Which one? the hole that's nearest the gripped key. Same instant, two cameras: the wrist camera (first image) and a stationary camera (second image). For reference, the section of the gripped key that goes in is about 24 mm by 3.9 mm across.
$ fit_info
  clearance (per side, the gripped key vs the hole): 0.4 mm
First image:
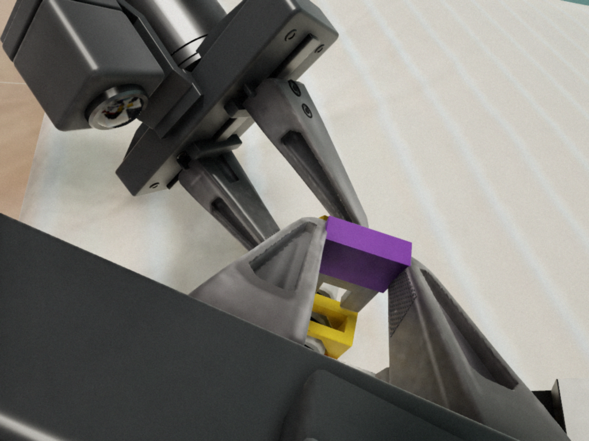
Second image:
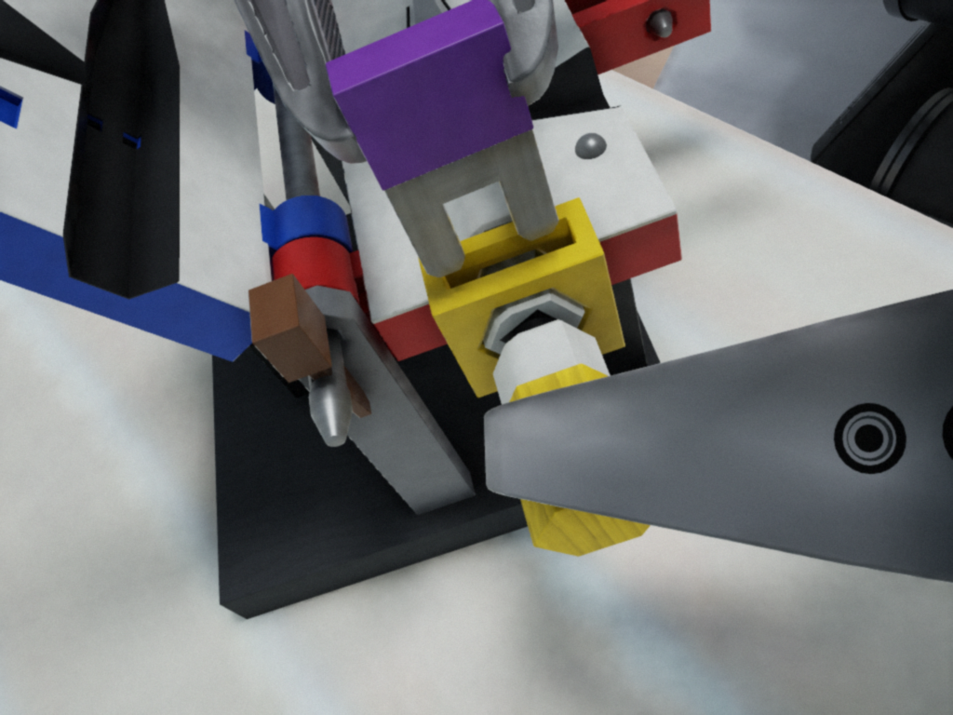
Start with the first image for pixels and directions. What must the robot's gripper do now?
Turn the gripped key 2° clockwise, as seen from its rear end. Shift the gripped key 2.6 mm left and 2.7 mm down in the image. Then slide it straight in.

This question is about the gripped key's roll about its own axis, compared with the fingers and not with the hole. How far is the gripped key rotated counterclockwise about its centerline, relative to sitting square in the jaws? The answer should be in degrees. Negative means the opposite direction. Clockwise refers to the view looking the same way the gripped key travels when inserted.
+7
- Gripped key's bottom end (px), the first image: (324, 300)
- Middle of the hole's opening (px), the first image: (314, 312)
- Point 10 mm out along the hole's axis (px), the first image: (321, 301)
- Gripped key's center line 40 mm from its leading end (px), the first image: (366, 244)
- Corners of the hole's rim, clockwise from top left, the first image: (284, 293), (347, 316), (344, 332), (279, 309)
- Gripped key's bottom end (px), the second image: (494, 251)
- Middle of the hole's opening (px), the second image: (506, 253)
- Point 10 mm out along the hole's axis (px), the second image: (492, 216)
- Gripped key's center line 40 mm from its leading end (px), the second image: (417, 58)
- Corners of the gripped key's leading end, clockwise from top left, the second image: (432, 270), (552, 222), (557, 232), (436, 281)
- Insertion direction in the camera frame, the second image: [0.27, 0.53, 0.80]
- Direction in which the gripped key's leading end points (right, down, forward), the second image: [0.28, 0.55, 0.79]
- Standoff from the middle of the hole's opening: 5.0 mm
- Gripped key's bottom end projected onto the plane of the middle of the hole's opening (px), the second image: (501, 269)
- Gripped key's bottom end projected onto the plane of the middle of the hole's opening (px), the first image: (320, 306)
